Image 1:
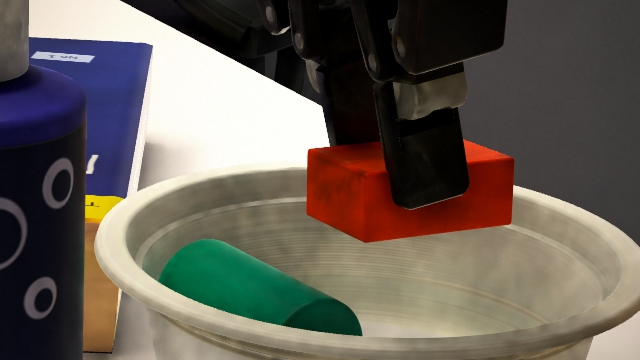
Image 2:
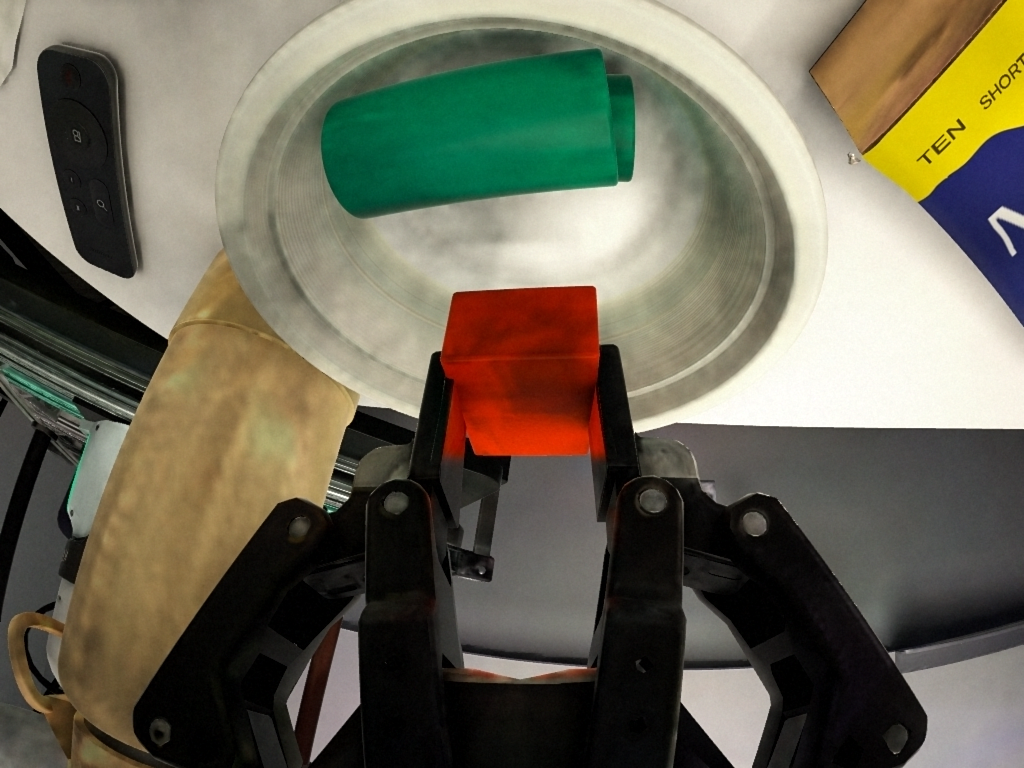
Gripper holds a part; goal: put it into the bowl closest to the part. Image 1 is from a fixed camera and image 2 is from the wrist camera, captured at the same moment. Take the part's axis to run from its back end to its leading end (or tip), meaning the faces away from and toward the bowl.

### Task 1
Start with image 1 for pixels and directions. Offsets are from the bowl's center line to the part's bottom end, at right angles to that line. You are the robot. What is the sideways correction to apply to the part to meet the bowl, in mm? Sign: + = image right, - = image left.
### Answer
-9.3 mm
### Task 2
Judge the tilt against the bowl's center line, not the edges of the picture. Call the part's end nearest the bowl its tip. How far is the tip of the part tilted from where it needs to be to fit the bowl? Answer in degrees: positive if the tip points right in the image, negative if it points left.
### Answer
+2°
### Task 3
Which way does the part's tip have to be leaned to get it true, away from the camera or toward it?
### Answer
Away
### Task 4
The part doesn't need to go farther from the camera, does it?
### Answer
No, it doesn't.
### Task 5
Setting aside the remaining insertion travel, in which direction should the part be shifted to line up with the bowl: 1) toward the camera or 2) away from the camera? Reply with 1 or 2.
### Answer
1
